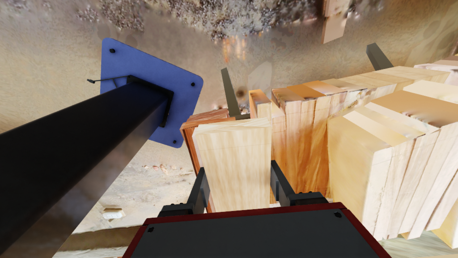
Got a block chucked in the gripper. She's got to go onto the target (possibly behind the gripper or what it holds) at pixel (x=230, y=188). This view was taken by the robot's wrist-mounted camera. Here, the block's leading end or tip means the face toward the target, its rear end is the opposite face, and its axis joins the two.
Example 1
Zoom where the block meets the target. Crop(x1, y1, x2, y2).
crop(80, 0, 330, 250)
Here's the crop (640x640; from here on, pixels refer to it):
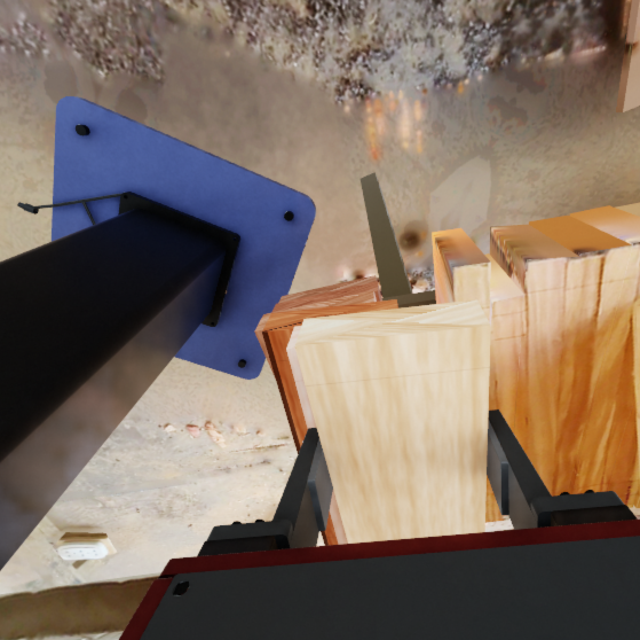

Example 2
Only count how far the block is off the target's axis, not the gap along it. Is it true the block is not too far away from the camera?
Yes

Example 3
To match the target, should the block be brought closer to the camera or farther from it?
Farther

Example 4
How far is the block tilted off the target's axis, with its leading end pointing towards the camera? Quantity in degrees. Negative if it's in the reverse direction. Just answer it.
1

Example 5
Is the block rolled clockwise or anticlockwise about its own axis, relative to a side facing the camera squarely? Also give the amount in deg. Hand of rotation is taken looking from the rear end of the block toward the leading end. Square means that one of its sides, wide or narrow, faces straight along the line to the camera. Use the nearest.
anticlockwise, 1 deg

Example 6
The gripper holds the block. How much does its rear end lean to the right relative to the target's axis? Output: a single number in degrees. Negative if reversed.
-1

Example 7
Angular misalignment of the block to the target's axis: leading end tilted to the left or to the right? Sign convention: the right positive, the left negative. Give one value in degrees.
1
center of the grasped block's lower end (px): [408, 468]
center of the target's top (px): [384, 482]
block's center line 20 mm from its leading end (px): [411, 500]
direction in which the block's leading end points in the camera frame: [-0.01, -0.50, 0.87]

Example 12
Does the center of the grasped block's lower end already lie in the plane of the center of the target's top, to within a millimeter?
no
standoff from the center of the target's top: 9.2 mm
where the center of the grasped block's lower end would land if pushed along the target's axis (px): [407, 455]
